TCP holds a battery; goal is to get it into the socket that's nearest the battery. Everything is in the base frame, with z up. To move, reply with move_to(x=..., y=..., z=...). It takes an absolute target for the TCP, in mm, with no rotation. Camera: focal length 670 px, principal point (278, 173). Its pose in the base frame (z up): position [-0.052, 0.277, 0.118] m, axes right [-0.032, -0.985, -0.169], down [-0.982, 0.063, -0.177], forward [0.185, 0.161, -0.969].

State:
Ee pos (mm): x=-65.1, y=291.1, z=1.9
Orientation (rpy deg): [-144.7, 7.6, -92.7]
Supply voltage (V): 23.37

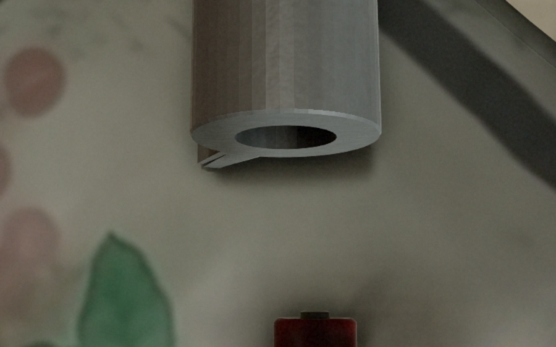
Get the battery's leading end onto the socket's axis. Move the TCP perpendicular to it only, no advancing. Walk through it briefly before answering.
Now at x=-65.1, y=291.1, z=1.9
Move by x=0.1, y=4.5, z=2.2
x: -65.1 + 0.1 = -65.0
y: 291.1 + 4.5 = 295.6
z: 1.9 + 2.2 = 4.1
=> move_to(x=-65.0, y=295.6, z=4.1)
